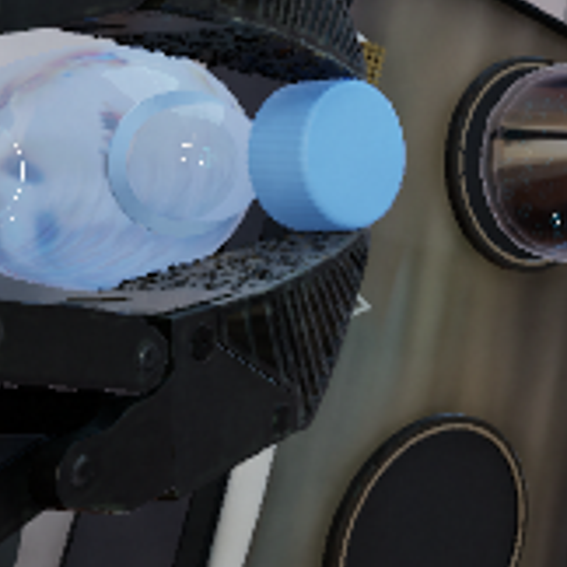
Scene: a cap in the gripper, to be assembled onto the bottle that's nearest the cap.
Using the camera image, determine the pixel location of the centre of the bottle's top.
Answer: [210, 162]
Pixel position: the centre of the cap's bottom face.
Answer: [305, 156]
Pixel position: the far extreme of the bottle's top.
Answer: [267, 159]
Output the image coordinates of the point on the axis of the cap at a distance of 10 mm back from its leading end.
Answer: [343, 154]
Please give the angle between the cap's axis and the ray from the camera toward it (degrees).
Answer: 46
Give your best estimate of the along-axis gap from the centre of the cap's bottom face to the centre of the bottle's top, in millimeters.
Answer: 21.6
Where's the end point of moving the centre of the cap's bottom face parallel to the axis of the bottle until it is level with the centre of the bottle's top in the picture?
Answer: [250, 158]
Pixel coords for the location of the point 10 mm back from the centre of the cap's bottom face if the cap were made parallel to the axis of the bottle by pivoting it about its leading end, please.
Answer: [333, 155]
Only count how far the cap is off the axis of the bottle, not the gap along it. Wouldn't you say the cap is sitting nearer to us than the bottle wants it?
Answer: No
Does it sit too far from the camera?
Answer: Yes.
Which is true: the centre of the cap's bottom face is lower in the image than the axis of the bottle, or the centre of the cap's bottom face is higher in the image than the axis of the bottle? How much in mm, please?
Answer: 0.4 mm higher
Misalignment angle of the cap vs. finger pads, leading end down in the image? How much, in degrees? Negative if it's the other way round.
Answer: 0
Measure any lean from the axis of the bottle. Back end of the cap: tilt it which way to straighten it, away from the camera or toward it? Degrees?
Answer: Toward the camera, 15°
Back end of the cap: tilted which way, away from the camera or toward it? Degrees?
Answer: Away from the camera, 15°
